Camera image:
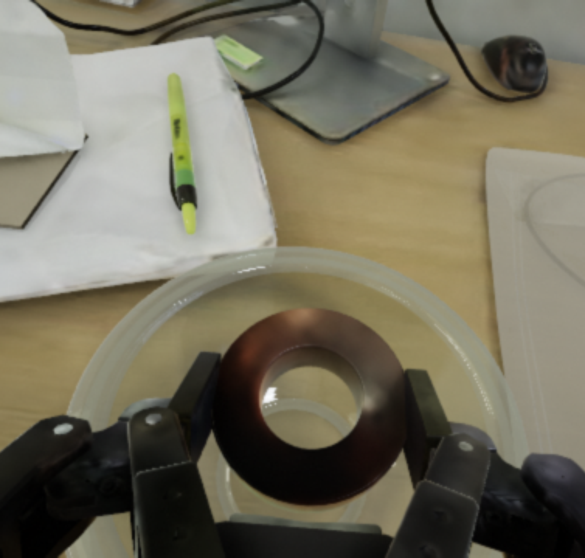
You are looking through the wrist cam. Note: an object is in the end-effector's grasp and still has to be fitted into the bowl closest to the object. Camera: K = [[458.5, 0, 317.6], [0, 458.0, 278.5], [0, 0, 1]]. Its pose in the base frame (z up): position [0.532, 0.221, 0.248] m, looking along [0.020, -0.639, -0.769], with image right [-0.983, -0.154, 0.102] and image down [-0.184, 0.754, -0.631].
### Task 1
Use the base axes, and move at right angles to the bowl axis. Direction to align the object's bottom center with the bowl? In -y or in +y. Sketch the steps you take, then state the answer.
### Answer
Move right ≈ -1.6 mm, along [-1.00, 0.02, 0.00]
Move away from the camera ≈ 6.2 mm, along [-0.02, -1.00, 0.00]
y: -1.6 × 0.02 + 6.2 × -1.0 = -6.2 mm
So: -y

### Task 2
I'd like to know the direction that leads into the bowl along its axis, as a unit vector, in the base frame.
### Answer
[0.00, 0.00, -1.00]

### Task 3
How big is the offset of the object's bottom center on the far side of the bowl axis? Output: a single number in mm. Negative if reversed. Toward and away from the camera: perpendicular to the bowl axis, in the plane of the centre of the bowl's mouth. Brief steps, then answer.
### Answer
Bottom at [309, 412], bowl at [305, 410]
Gap along the axis ≈ 13.3 mm
Pushed straight in, it lands at [306, 426]
Its miss has a component of 15.5 px towards the camera
Scale that way ≈ 2.48 px/mm
Offset = 15.5 / 2.48 = 6.2 mm
So: -6.2

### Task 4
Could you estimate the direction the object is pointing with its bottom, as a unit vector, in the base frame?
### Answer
[-0.03, -0.11, -0.99]

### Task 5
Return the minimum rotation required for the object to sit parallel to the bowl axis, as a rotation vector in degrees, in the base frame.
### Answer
[6, -2, 0]

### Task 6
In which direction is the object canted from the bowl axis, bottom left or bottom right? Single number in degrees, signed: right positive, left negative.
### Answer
1

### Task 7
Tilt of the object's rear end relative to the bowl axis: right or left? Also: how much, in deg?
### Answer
1° left

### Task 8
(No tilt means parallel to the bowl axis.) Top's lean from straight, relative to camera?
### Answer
6° toward the camera.

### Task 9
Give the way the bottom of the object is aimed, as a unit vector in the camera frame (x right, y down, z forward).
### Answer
[-0.06, 0.55, 0.83]

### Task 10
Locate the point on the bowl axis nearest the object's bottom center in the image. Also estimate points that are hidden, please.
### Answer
[308, 395]
